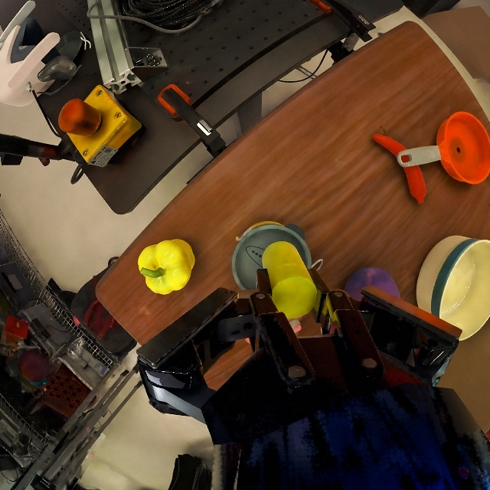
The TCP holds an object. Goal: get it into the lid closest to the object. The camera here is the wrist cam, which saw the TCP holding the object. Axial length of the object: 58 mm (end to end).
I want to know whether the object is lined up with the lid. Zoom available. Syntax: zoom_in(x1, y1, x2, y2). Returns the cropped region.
zoom_in(220, 180, 360, 320)
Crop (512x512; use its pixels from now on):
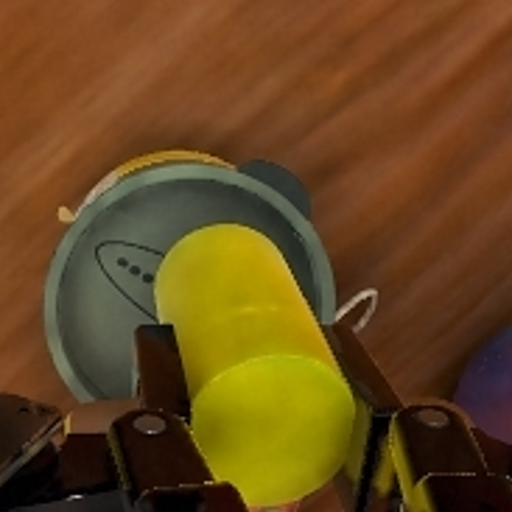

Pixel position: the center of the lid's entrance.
(190, 312)

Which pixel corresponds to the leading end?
(222, 287)

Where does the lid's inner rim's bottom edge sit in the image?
(187, 436)

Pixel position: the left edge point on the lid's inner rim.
(57, 311)

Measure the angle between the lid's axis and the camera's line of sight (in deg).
15 degrees

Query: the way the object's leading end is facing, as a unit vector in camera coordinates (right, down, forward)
[0.00, -0.36, 0.93]

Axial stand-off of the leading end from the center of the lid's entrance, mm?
3 mm

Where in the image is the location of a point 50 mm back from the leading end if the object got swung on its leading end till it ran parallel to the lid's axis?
(253, 356)

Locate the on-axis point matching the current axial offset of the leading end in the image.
(192, 316)

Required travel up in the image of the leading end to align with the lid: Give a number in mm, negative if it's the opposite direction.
-7

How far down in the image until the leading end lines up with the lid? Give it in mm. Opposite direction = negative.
+7

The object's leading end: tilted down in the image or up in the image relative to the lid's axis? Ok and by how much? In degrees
Up, 11 degrees

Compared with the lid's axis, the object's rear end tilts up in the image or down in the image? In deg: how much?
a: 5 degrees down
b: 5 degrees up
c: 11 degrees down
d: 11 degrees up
c

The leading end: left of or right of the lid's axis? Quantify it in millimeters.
Right, 6 mm

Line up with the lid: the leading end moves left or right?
Left

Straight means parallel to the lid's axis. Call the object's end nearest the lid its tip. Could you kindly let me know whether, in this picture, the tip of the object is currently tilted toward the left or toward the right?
The tip is tilted toward the left.

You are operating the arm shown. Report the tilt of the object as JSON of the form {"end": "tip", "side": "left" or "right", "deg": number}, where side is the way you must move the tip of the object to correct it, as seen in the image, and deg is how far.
{"end": "tip", "side": "right", "deg": 2}
